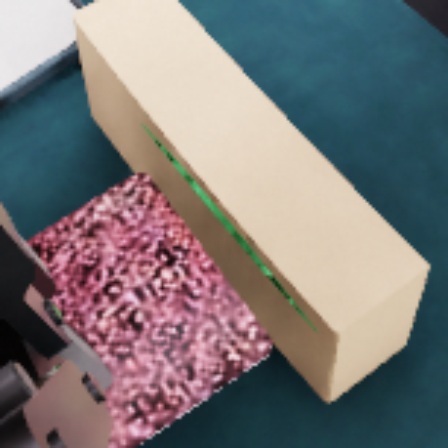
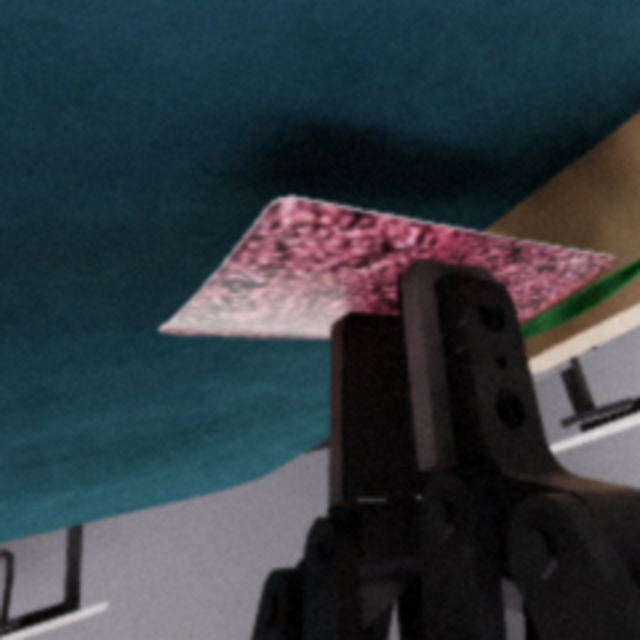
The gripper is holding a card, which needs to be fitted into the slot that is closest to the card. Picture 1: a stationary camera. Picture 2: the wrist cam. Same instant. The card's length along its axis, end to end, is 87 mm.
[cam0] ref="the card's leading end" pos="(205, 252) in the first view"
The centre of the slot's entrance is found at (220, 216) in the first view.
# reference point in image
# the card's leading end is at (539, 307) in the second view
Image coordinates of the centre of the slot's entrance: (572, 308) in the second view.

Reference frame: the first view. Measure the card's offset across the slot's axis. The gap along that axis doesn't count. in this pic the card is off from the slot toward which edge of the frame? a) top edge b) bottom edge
b

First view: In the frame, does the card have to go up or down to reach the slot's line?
It has to go up in the frame.

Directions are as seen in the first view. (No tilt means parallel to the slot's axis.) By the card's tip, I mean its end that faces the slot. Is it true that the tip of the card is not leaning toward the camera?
No

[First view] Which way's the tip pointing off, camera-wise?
Toward the camera.

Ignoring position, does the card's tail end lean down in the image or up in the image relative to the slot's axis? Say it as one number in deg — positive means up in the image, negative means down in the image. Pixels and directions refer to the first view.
-1
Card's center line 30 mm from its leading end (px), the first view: (95, 323)
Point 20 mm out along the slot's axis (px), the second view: (521, 312)
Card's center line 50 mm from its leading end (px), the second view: (383, 294)
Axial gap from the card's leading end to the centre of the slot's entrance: 7.7 mm
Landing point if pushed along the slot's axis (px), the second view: (557, 306)
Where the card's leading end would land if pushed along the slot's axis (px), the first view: (231, 235)
